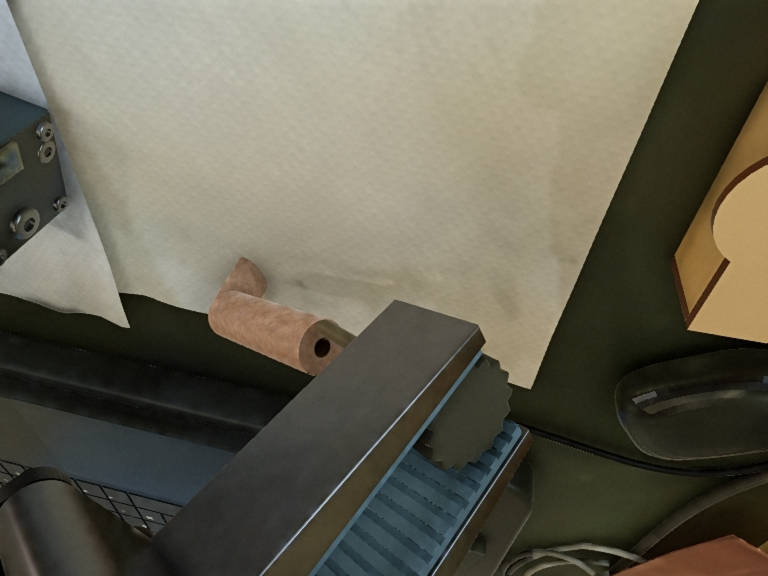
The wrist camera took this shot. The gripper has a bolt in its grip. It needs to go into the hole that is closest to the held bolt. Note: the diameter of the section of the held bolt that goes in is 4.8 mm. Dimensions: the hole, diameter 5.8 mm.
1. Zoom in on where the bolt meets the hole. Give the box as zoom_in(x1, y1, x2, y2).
zoom_in(280, 270, 380, 370)
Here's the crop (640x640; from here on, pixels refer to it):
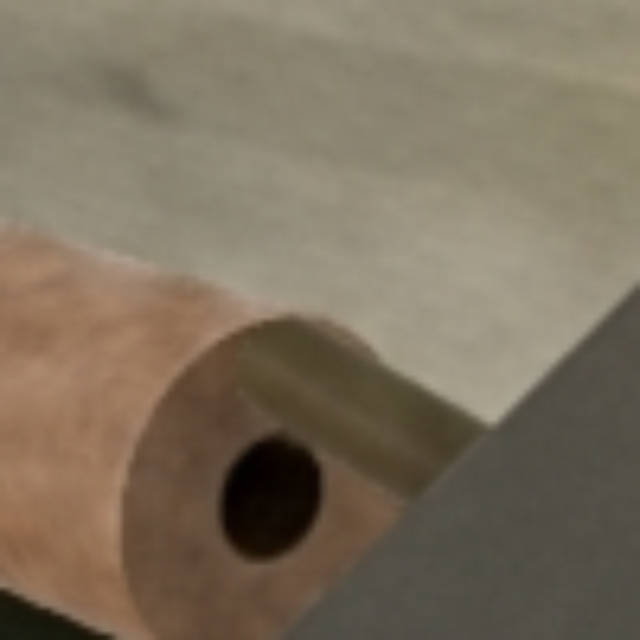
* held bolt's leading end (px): [277, 363]
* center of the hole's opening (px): [271, 497]
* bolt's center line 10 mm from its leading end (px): [397, 434]
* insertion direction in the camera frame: [-0.69, -0.15, 0.71]
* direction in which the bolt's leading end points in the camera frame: [-0.60, -0.25, 0.76]
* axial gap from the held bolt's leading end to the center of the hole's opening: 4.8 mm
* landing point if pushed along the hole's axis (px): [213, 342]
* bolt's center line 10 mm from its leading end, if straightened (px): [419, 408]
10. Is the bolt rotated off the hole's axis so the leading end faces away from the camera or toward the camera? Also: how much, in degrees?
away, 4°
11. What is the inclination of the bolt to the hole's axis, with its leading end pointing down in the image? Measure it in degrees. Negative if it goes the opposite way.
-8
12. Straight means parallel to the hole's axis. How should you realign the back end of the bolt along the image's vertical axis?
Tilt it up
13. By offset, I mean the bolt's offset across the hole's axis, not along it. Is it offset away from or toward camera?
Toward
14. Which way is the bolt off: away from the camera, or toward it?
toward
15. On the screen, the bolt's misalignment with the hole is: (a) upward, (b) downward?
(a) upward
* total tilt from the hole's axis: 9°
